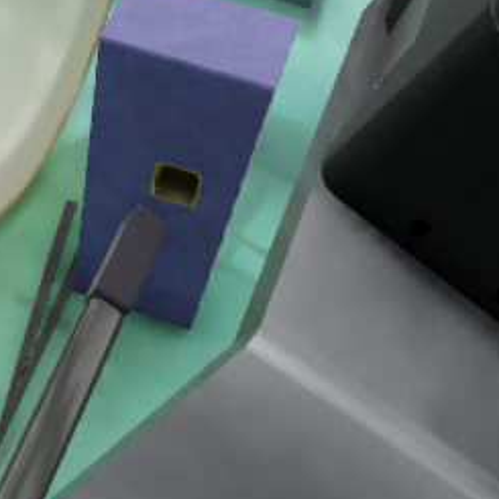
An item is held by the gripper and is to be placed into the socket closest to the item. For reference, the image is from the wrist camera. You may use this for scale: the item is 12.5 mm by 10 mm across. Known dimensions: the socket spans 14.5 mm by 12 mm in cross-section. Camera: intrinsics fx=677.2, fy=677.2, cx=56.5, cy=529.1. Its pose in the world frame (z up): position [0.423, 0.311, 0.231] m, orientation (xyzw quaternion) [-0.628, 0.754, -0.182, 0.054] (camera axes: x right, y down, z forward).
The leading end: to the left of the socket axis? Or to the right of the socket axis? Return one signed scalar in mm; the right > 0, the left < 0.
-3.5
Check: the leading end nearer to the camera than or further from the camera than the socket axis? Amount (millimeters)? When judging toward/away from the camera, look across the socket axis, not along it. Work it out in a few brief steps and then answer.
Leading end at (147, 222), socket at (175, 184)
Gap along the axis ≈ 24.3 mm
Pushed straight in, it lands at (169, 170)
Its miss has a component of 10.3 px nearer to the camera
Scale that way ≈ 2.67 px/mm
Offset = 10.3 / 2.67 = 3.9 mm
So: nearer, 3.9 mm
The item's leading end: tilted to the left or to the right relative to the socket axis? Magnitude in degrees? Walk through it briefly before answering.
Leading end at (147, 222)
50 mm back along its center line: (91, 340)
If it were straight, that would be at (94, 343)
The difference has a component of 2.9 px to the left
At about 3.52 px/mm, that's 2.9 / 3.52 = 0.8 mm
Its back end leans asin(0.8 / 50) = 1° that way, so its leading end points to the right
So: right, 1°
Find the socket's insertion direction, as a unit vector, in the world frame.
[0.84, -0.54, 0.00]
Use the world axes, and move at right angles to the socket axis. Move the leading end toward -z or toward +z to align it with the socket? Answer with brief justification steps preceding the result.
Move to the right ≈ 3.5 mm, along [-0.54, -0.84, -0.05]
Move further from the camera ≈ 3.8 mm, along [0.03, 0.04, -1.00]
z: 3.5 × -0.05 + 3.8 × -1.0 = -4.0 mm
So: -z
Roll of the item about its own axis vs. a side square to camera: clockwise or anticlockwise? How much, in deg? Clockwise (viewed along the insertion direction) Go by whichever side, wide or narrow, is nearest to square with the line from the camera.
clockwise, 13°
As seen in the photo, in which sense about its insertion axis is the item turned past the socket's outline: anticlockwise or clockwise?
clockwise
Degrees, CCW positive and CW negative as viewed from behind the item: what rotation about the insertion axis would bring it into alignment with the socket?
23°
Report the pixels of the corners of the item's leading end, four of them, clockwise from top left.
(140, 200), (170, 223), (153, 242), (124, 220)
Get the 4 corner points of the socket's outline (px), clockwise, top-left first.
(158, 162), (200, 175), (192, 206), (151, 193)
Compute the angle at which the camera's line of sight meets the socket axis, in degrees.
40°
